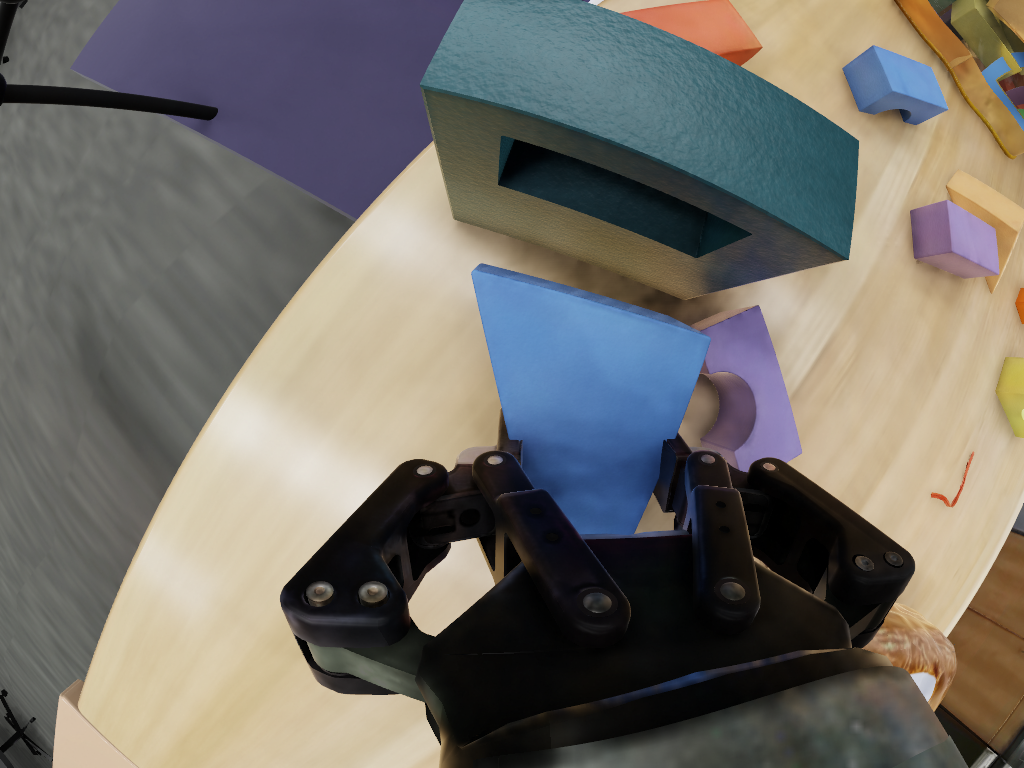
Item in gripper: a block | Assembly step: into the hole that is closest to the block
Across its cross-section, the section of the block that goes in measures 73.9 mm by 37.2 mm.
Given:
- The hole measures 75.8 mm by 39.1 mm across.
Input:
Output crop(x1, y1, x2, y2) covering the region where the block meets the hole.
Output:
crop(380, 60, 980, 660)
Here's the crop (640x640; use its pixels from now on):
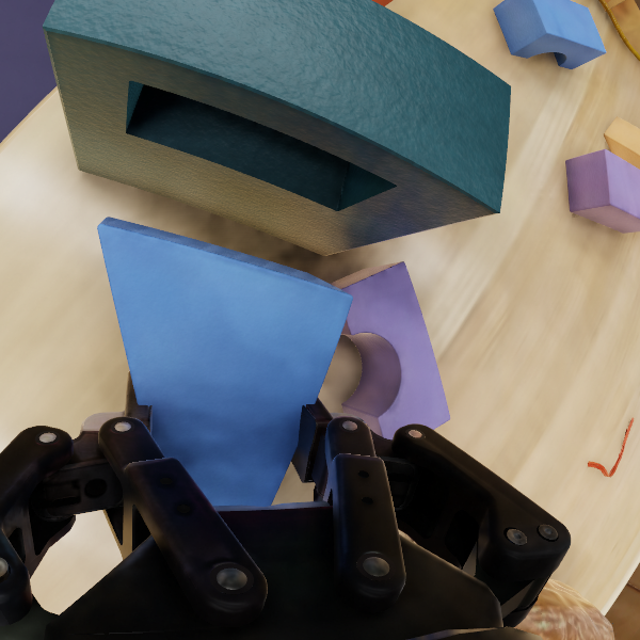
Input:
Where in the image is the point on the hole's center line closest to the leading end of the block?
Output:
(224, 243)
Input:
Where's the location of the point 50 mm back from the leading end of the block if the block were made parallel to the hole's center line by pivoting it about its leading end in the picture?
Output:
(171, 409)
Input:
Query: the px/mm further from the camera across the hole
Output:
1.3
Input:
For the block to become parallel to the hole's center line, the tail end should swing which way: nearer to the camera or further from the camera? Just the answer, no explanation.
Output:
Nearer
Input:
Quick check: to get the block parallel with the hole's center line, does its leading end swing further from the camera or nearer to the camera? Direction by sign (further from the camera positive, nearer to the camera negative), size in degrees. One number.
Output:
+14
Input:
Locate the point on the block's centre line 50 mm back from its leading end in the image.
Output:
(177, 400)
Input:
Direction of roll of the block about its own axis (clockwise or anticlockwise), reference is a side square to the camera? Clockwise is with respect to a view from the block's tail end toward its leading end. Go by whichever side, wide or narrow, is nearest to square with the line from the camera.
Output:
Clockwise
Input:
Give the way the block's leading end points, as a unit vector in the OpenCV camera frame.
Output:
[0.25, -0.92, -0.29]
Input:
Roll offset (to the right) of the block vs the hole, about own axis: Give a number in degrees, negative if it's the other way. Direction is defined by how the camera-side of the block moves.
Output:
+2
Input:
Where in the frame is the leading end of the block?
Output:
(222, 250)
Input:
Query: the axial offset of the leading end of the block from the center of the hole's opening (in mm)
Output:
28.9 mm
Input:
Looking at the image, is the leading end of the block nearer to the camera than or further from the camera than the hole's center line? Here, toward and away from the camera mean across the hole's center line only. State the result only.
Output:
Further
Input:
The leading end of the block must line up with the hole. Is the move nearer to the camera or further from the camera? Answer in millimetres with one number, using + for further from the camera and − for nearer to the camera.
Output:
-10.4
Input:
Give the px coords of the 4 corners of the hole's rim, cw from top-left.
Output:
(128, 79), (398, 185), (337, 211), (125, 133)
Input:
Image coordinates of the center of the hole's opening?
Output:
(252, 152)
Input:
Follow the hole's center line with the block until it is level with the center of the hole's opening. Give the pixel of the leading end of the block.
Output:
(248, 164)
